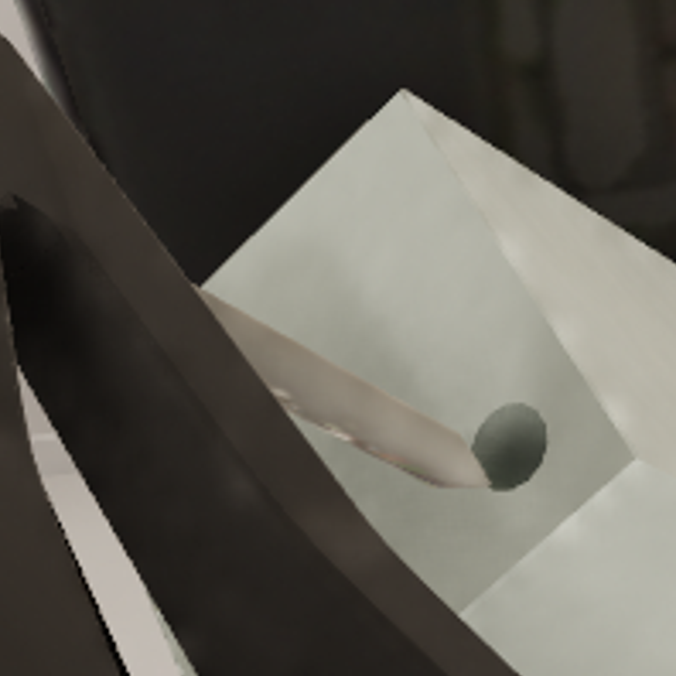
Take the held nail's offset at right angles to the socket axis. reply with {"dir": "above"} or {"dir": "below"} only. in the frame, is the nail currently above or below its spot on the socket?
{"dir": "below"}
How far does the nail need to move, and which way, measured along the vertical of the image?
3 mm toward the top
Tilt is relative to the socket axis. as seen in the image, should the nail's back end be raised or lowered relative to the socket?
it should be lowered.
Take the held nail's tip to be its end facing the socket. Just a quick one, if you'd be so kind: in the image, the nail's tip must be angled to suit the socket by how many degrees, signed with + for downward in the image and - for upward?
-2°
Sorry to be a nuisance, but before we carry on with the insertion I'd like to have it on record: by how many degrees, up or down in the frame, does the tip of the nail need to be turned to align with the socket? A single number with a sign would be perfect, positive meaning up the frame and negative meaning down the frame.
+2°
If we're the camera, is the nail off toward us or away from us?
toward us
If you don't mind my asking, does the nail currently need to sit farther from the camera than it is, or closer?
farther
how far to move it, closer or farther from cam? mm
farther, 3 mm
